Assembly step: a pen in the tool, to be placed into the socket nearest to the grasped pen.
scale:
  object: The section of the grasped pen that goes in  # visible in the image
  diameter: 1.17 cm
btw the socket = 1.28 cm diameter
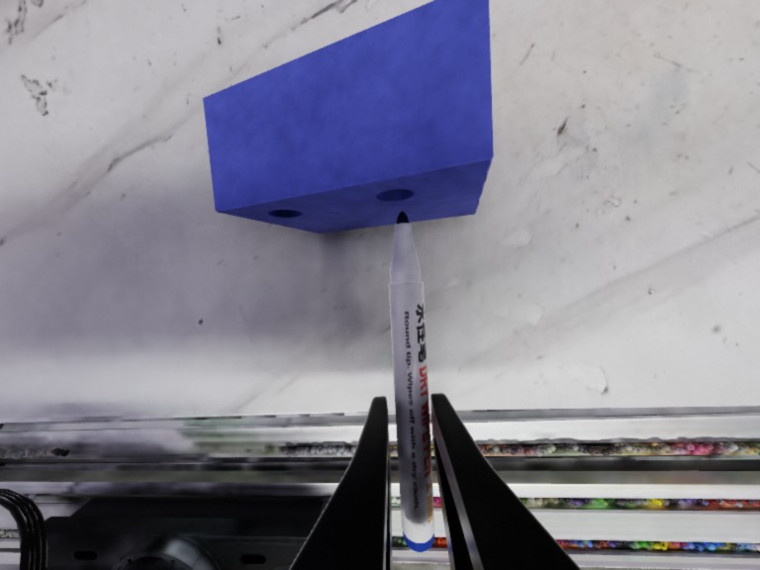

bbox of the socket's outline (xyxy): [375, 189, 414, 201]
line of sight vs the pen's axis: 75.5°
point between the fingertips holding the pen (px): (411, 407)
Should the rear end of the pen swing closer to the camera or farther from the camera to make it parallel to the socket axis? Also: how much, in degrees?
farther, 1.5°
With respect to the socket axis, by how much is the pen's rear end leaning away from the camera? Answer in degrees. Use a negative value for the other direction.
-1.5
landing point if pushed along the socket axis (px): (401, 202)
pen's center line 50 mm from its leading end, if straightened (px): (409, 341)
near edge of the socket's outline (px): (394, 189)
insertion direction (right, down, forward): [-0.06, -1.00, -0.07]
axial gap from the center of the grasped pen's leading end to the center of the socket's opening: 3 mm
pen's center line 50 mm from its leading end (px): (408, 342)
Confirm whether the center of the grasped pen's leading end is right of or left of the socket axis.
right
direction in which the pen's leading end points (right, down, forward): [-0.06, -1.00, -0.04]
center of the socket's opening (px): (394, 195)
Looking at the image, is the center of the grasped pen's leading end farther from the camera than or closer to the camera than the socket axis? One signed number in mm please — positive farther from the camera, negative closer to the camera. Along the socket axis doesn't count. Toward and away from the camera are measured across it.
9
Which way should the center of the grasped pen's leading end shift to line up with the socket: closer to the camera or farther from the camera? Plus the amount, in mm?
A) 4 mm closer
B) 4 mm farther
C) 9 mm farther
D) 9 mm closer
D
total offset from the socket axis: 9 mm
